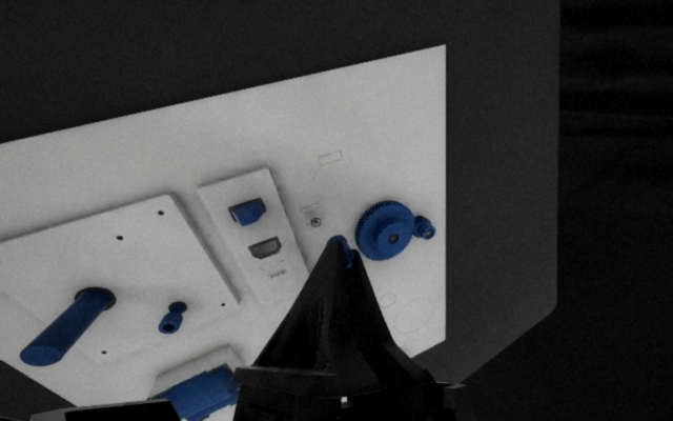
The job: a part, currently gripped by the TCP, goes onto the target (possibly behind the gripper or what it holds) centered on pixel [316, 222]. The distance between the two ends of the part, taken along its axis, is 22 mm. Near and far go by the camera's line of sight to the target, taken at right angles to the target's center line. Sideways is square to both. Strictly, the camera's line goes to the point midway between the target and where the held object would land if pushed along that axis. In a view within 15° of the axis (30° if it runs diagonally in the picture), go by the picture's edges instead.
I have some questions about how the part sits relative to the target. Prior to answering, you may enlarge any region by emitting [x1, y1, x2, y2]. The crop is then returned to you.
[270, 170, 380, 280]
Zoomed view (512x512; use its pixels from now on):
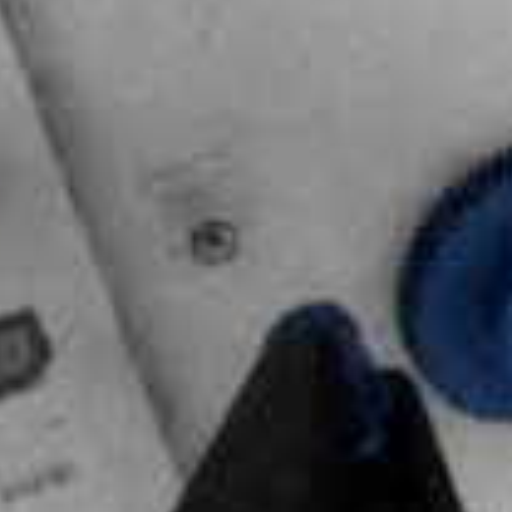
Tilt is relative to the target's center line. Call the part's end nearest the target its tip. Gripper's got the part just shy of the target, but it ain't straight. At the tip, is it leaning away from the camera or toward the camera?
Toward
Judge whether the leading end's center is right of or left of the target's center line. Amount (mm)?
Right, 5.1 mm
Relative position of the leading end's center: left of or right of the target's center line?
Right
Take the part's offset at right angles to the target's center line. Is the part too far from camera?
Yes
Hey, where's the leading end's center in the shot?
(307, 339)
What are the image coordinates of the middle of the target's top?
(215, 244)
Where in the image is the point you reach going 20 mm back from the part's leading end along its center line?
(364, 433)
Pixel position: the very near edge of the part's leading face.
(289, 308)
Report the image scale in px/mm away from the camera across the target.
5.2
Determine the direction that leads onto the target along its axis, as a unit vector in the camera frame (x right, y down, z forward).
[-0.30, -0.36, 0.88]
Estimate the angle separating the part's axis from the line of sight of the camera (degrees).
46°
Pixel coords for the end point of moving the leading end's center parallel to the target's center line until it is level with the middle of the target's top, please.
(256, 256)
